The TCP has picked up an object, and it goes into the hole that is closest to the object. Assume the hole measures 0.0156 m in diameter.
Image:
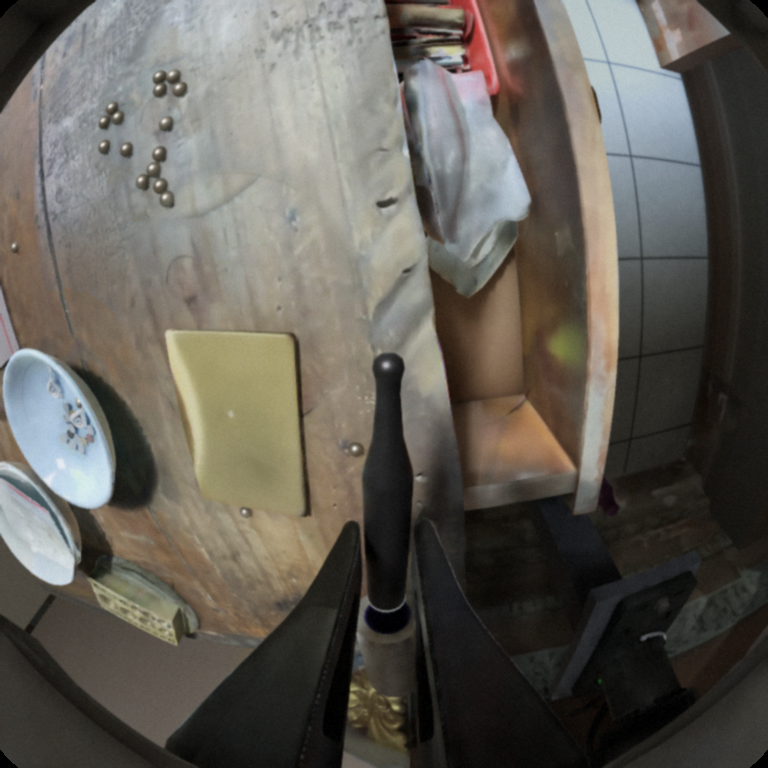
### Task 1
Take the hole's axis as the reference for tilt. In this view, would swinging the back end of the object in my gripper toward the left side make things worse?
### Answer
No
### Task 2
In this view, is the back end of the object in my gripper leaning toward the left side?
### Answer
No
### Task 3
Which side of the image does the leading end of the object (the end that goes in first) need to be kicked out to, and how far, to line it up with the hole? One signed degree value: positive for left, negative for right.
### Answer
-4°
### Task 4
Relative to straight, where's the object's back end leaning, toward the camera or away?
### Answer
It's leaning toward the camera.
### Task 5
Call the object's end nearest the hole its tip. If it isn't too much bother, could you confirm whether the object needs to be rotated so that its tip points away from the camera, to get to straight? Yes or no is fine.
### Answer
No
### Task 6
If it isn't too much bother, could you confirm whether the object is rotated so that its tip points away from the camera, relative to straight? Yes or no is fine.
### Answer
Yes
